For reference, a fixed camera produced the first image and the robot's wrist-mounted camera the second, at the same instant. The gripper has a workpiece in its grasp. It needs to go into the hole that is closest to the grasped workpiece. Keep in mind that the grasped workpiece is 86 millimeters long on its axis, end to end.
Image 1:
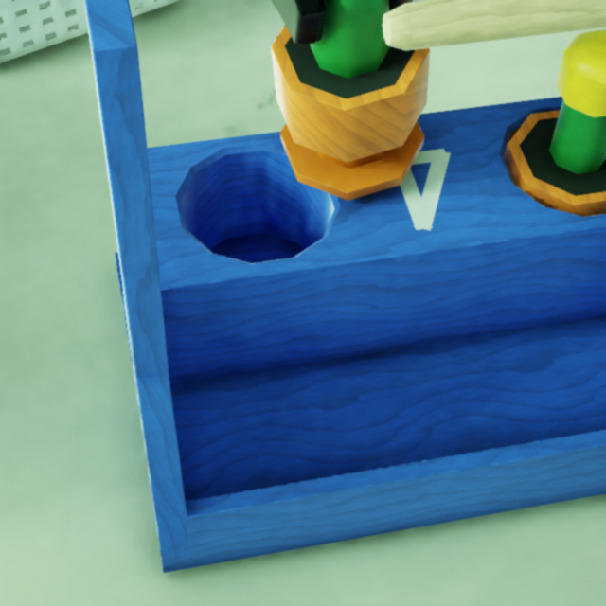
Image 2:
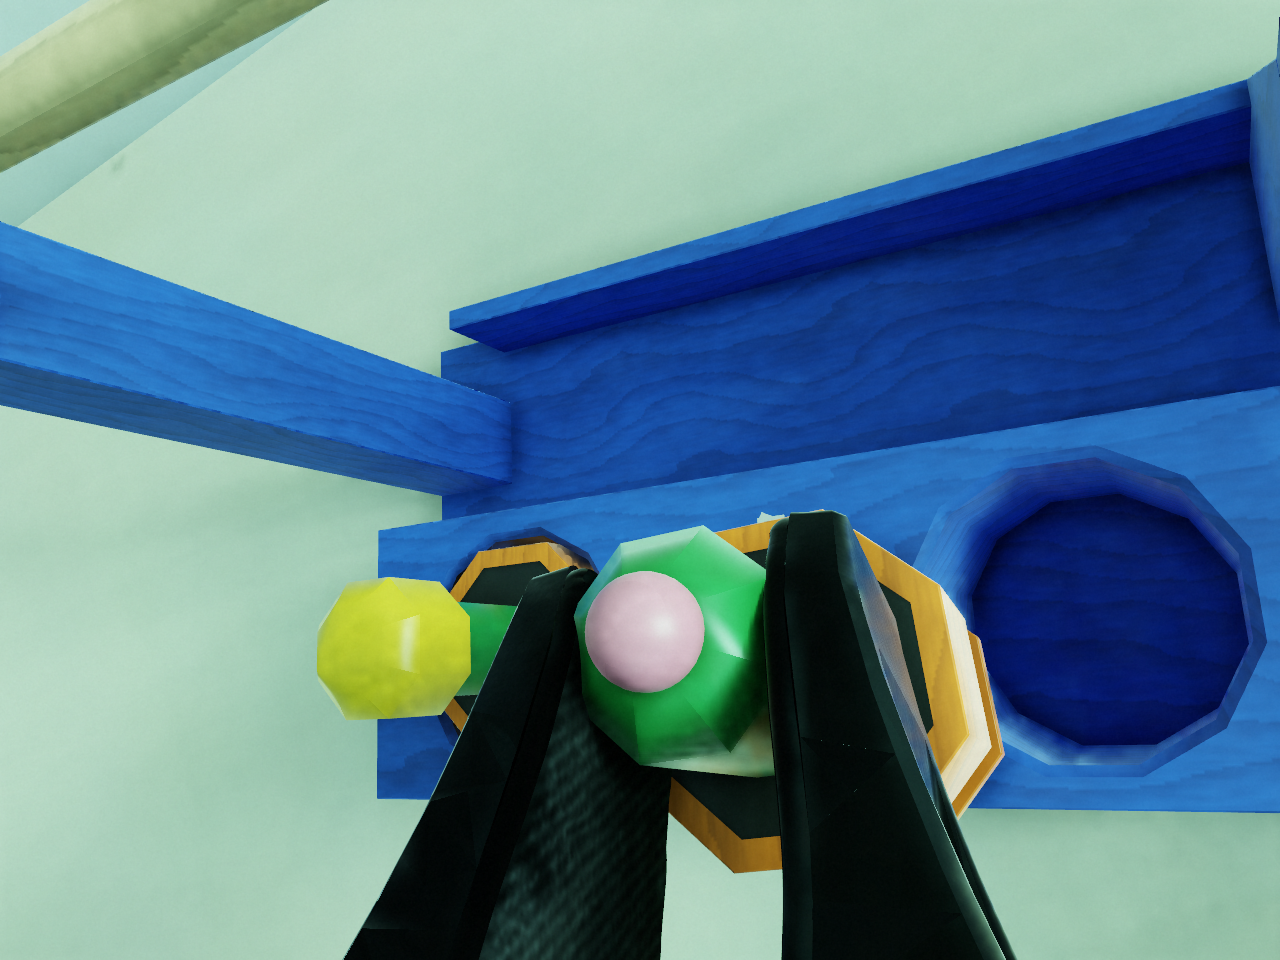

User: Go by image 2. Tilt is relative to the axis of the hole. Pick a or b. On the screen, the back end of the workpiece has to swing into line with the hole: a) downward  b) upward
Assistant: a

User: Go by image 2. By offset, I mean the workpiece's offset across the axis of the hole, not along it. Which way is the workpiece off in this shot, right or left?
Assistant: It's off to the left.

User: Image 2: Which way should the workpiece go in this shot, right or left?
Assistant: It should go right.

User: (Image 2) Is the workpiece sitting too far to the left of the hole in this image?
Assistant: Yes

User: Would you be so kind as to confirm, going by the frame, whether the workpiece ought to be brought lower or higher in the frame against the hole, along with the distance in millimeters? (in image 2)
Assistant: Higher, 16 mm

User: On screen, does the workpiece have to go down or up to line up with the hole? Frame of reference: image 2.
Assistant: Up

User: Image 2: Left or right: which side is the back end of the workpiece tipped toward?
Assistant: Right

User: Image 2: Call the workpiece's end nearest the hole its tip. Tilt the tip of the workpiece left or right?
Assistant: Right

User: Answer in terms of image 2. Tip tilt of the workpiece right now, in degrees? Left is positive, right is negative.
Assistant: +5.9°
